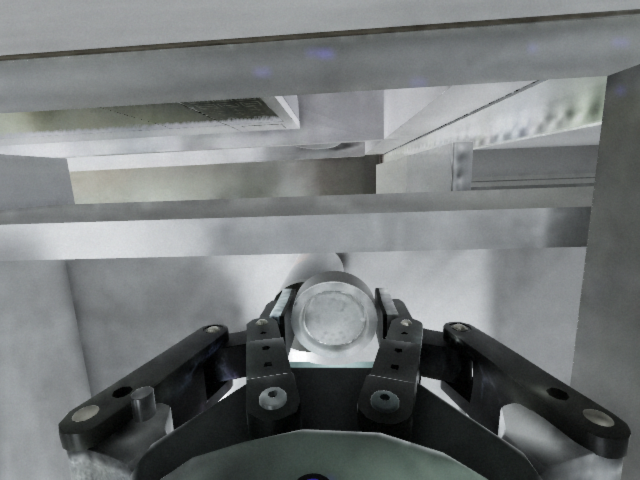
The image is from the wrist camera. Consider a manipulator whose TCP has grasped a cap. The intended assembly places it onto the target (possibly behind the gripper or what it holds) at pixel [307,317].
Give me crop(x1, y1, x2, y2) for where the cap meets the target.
crop(220, 170, 440, 390)
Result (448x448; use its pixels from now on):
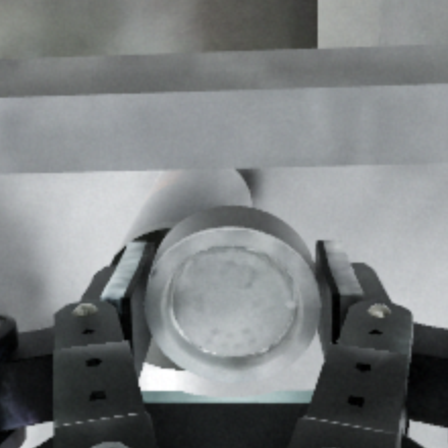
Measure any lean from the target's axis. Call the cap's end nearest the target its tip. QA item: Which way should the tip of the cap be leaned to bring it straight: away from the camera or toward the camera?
The tip should be leaned 7° away from the camera.
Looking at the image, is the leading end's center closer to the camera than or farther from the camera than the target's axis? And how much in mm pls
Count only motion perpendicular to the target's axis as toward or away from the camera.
closer, 11.3 mm
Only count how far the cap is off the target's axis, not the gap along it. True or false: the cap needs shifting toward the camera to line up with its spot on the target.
False
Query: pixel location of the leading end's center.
(233, 280)
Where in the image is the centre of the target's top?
(177, 300)
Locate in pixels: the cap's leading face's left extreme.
(152, 270)
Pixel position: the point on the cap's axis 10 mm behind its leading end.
(232, 302)
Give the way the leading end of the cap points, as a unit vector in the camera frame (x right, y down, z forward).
[0.06, -0.31, 0.95]
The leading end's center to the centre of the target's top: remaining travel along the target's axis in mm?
8.9 mm
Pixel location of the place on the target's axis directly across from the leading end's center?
(174, 315)
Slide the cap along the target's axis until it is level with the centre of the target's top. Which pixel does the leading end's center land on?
(233, 267)
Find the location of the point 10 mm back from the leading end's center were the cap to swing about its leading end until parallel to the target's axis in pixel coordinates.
(233, 298)
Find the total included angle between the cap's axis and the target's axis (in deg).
7°
